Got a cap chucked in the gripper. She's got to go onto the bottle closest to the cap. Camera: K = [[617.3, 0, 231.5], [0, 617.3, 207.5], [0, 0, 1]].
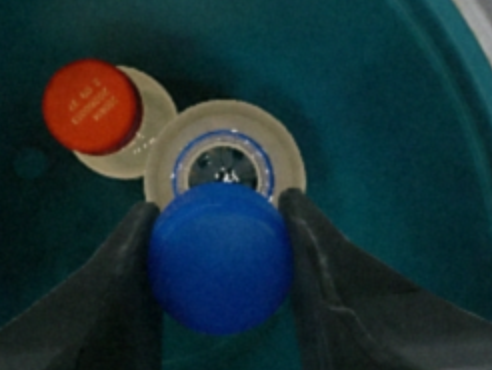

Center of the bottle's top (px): (222, 180)
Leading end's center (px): (220, 249)
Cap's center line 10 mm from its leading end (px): (221, 265)
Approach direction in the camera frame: [0.00, -0.04, 1.00]
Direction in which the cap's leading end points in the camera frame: [-0.04, -0.27, 0.96]
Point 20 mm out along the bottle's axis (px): (221, 179)
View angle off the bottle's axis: 1 deg

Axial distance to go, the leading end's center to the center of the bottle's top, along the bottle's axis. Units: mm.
Can't tell exactly when looking along the axis: probably 34 to 53 mm. A side view would settle it.
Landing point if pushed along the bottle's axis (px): (222, 235)

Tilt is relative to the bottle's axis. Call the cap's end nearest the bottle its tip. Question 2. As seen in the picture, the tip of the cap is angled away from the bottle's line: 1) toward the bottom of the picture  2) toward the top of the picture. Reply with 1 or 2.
2

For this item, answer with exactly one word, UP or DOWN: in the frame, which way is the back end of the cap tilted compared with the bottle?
DOWN

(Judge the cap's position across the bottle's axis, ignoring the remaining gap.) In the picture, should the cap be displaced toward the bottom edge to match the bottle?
No

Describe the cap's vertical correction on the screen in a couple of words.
Move it up
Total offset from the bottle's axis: 15.4 mm
